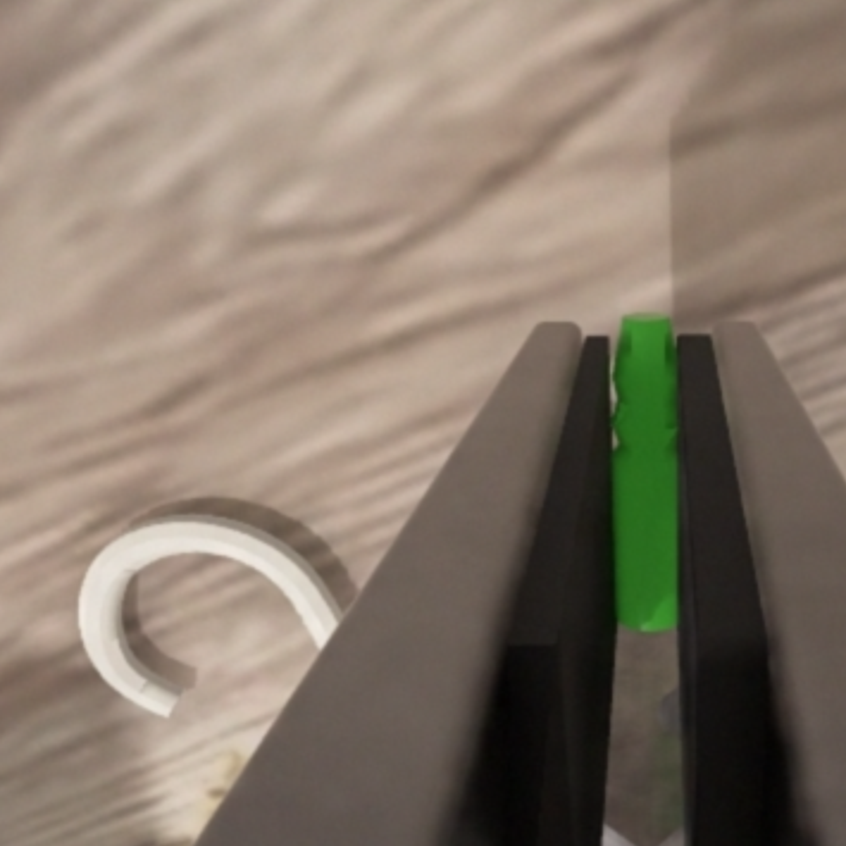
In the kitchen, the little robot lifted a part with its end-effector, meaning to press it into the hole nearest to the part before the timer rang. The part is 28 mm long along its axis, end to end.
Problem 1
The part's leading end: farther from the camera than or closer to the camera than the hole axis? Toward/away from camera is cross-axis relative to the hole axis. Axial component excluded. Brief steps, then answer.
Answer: Leading end at [650, 615], hole at [705, 710]
Gap along the axis ≈ 7.6 mm
Pushed straight in, it lands at [657, 677]
Its miss has a component of 37.4 px farther from the camera
Scale that way ≈ 6.64 px/mm
Offset = 37.4 / 6.64 = 5.6 mm
Final answer: farther

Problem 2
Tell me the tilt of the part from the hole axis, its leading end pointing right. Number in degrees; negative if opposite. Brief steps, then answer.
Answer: Leading end at [650, 615]
20 mm back along its center line: [647, 410]
If it were straight, that would be at [629, 422]
The difference has a component of 18.8 px right
At about 11.66 px/mm, that's 18.8 / 11.66 = 1.6 mm
Its rear end leans asin(1.6 / 20) = 5° that way, so its leading end points left
Final answer: -5

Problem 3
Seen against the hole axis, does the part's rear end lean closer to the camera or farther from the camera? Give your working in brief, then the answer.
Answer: If it were straight, the part would be seen about 55° from end-on
It's seen about 63° from end-on
Its rear end leans 63 - 55 = 8° farther from the camera, so its leading end points closer to the camera
Final answer: farther
